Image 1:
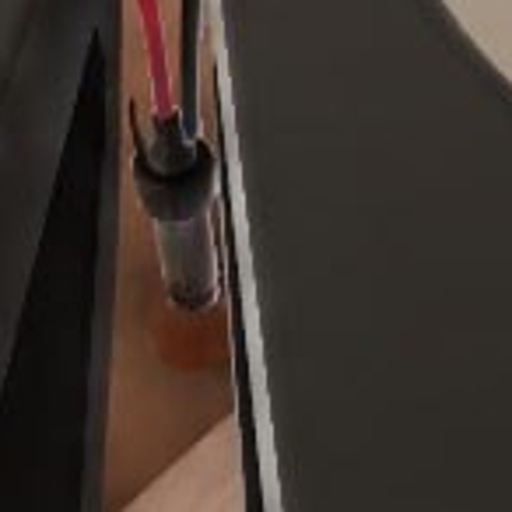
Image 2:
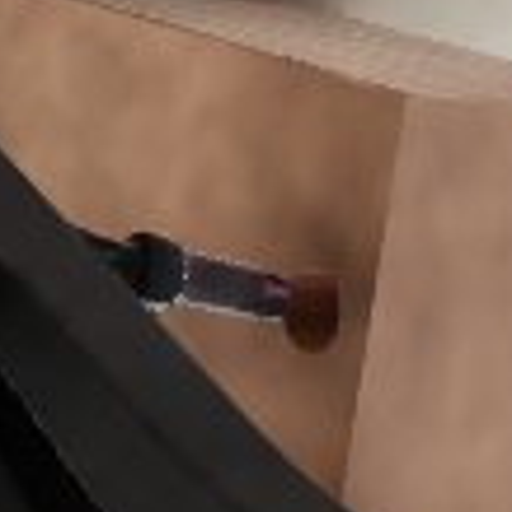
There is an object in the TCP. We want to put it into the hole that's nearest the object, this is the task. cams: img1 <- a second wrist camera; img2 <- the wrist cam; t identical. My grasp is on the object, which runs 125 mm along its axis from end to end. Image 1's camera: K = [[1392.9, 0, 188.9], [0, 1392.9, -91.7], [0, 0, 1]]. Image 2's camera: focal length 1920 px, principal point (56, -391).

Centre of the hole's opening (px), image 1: (199, 327)
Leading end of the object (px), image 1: (194, 298)
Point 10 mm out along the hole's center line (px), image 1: (184, 261)
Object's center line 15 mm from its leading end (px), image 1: (173, 153)
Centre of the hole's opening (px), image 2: (312, 308)
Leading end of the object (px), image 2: (282, 298)
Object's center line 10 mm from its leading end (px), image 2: (181, 274)
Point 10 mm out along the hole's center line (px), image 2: (220, 307)
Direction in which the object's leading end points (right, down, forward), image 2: [0.84, 0.34, 0.43]
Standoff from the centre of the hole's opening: 2.8 mm
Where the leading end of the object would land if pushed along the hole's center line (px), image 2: (307, 299)
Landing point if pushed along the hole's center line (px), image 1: (198, 316)
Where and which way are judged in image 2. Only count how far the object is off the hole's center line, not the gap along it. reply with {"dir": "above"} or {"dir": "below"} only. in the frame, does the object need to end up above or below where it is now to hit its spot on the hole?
{"dir": "below"}
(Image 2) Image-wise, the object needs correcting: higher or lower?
Lower
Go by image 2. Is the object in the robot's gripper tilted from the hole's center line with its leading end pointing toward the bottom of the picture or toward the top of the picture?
Down
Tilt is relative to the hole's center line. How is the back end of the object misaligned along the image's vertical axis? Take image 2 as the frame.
Tilted up
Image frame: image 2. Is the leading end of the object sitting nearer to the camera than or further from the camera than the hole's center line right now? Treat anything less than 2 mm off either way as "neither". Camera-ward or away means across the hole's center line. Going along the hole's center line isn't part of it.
neither
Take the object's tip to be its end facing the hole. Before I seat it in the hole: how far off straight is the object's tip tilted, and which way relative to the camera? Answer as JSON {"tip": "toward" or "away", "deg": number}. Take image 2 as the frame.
{"tip": "toward", "deg": 6}
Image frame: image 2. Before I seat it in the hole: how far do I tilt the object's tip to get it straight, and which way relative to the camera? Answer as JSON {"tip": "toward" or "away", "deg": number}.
{"tip": "away", "deg": 6}
